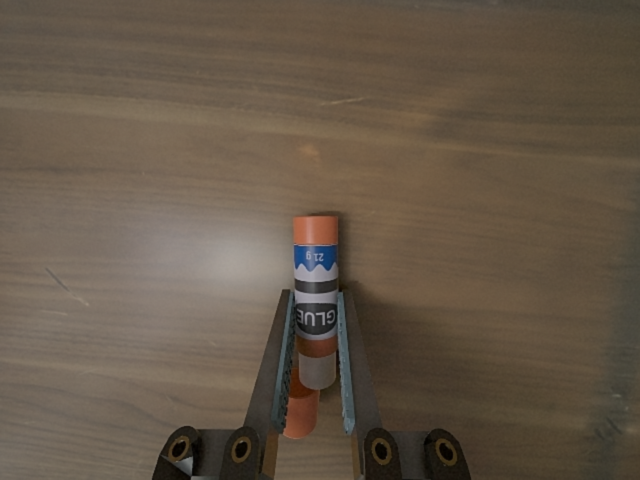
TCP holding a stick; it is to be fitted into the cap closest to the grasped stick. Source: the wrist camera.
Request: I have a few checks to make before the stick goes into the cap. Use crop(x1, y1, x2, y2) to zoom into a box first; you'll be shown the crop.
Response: crop(210, 240, 410, 440)
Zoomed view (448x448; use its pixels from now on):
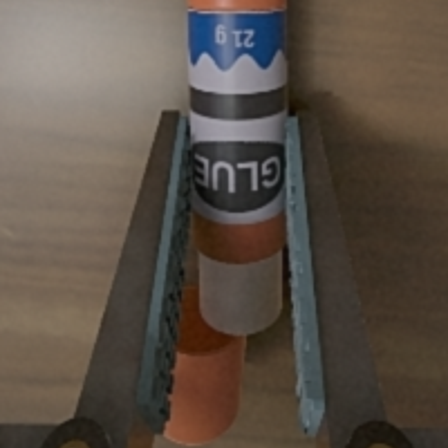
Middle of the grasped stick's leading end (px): [240, 303]
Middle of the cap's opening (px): [200, 316]
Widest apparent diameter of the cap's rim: 85 px
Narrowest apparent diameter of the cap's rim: 63 px
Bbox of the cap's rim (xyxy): [157, 287, 241, 351]
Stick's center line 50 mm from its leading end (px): [238, 128]
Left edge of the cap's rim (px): [157, 313]
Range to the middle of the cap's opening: 15.6 cm
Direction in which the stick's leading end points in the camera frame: [0.01, 1.00, 0.08]
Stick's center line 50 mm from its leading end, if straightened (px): [254, 128]
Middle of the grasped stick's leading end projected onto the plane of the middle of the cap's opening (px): [239, 314]
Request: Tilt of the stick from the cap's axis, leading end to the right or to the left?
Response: Right
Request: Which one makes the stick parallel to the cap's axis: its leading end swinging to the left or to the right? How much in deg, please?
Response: Left, 5°
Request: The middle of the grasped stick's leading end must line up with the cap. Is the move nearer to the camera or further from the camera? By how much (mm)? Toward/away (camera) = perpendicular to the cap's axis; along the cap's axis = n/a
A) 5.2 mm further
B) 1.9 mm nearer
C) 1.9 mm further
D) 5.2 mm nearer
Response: B
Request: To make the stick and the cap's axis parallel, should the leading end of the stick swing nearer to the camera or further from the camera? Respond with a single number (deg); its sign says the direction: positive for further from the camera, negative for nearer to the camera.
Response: -1
